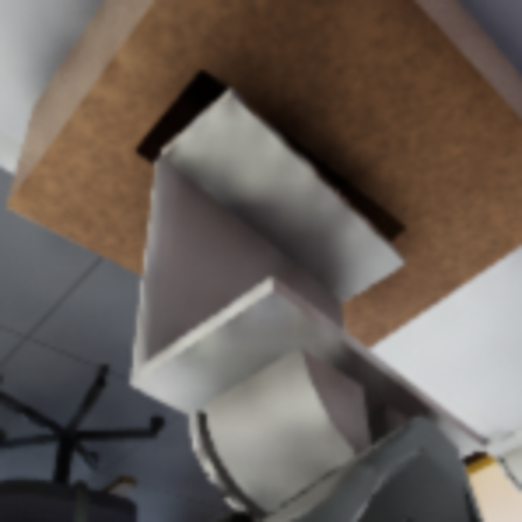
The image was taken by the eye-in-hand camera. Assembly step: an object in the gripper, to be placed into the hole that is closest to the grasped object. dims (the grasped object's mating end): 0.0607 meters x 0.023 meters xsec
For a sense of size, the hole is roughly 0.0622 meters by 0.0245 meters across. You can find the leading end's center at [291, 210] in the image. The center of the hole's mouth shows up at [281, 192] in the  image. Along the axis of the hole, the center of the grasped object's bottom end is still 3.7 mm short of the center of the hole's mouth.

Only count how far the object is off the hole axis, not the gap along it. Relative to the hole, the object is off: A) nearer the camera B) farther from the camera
B
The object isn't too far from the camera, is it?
Yes, it is.
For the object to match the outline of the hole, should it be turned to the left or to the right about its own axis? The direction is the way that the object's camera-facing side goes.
left
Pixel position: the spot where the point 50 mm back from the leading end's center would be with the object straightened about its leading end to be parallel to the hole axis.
[308, 387]
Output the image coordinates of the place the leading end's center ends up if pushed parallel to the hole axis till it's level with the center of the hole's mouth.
[290, 199]
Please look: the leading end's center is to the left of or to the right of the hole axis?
right
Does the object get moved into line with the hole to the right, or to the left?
left
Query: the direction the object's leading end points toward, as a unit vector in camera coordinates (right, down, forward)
[-0.09, -0.80, 0.59]
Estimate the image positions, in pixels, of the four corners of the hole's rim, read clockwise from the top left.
[202, 67], [408, 228], [338, 282], [132, 151]
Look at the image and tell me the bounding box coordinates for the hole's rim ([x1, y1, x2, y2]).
[132, 67, 408, 282]
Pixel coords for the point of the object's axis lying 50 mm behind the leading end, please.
[306, 384]
